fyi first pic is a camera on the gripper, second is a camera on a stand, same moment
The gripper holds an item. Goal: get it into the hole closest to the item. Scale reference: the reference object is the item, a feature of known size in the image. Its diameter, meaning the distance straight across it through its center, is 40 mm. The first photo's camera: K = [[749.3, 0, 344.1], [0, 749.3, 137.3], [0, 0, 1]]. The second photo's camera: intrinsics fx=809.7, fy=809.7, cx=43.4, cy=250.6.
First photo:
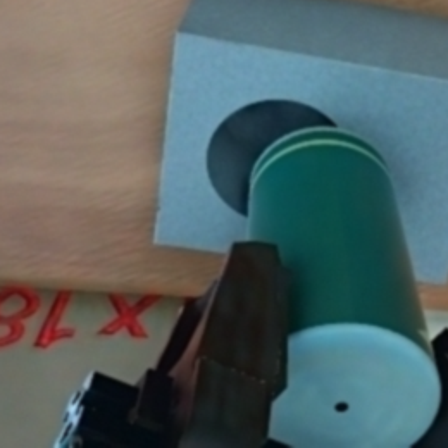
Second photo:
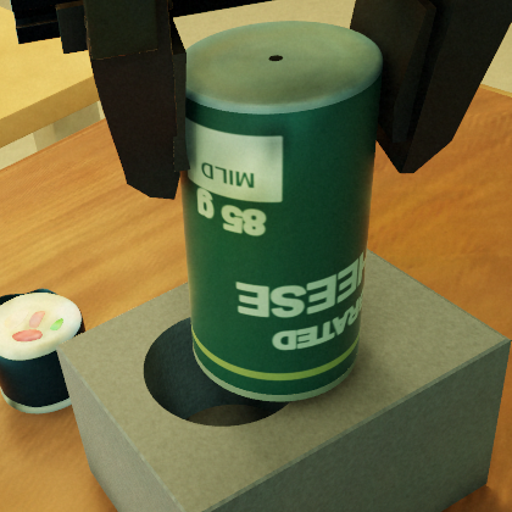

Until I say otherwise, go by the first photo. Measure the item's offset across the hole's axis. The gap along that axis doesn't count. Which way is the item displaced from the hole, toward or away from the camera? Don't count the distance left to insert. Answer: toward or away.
away
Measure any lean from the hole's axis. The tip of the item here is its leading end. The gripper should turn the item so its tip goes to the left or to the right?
So the tip goes to the right.
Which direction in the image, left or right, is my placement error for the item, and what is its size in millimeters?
Right, 12.1 mm
